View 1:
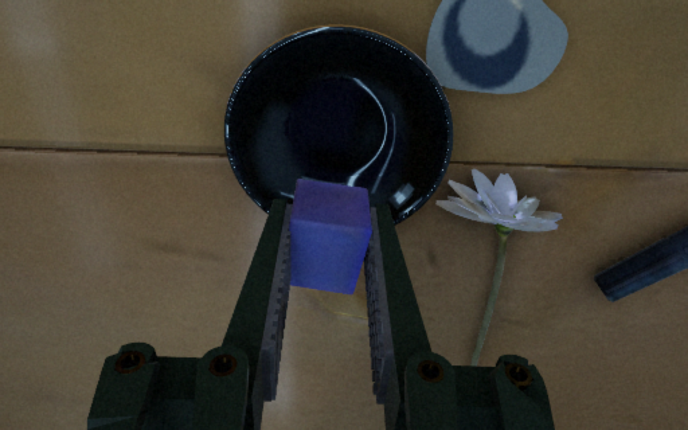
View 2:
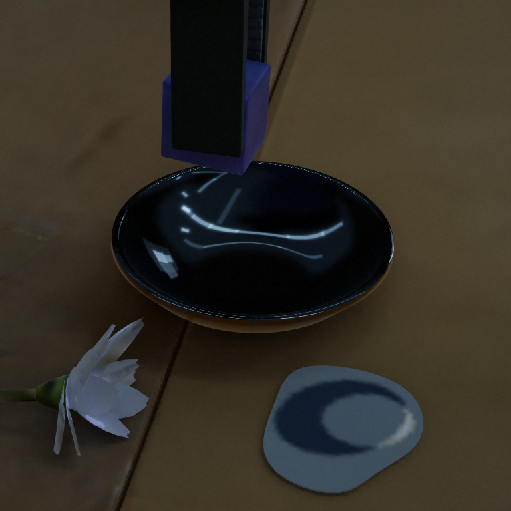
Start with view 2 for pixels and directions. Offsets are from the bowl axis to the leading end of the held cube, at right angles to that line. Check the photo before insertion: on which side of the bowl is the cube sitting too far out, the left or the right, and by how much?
The left, 14.8 mm

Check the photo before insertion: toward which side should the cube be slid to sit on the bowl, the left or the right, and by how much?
The right, 14.8 mm

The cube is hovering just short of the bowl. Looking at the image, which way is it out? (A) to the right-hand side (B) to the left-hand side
B

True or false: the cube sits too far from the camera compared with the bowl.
True
